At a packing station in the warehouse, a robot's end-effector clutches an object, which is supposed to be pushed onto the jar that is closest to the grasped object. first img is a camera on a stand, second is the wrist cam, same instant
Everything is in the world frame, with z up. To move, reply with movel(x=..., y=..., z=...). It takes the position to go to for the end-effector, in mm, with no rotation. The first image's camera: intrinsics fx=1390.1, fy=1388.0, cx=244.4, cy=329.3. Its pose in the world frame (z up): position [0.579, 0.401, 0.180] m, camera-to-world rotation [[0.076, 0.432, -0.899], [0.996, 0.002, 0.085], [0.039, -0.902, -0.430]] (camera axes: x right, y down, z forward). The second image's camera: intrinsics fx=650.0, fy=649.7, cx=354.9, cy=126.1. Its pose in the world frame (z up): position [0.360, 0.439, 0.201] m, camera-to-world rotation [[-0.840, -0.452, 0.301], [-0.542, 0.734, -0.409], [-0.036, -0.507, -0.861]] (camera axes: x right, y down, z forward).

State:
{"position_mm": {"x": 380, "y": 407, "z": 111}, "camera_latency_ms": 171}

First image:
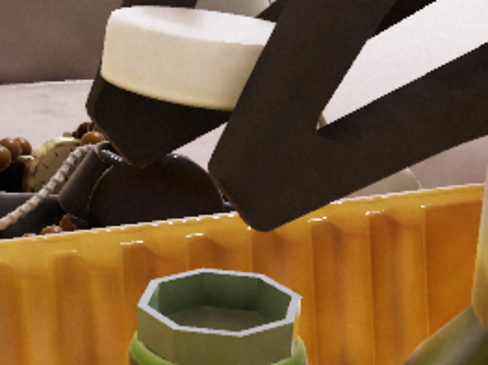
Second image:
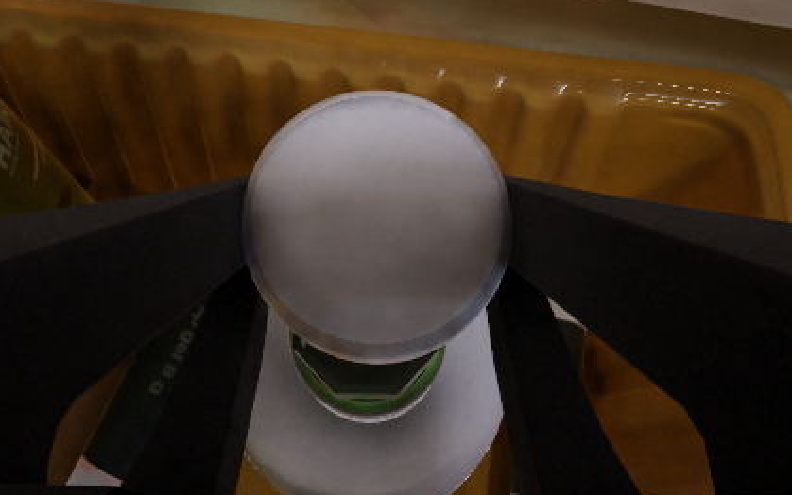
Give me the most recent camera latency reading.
171 ms
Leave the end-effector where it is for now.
movel(x=380, y=407, z=111)
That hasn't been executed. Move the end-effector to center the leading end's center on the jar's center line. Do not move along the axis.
movel(x=380, y=410, z=111)
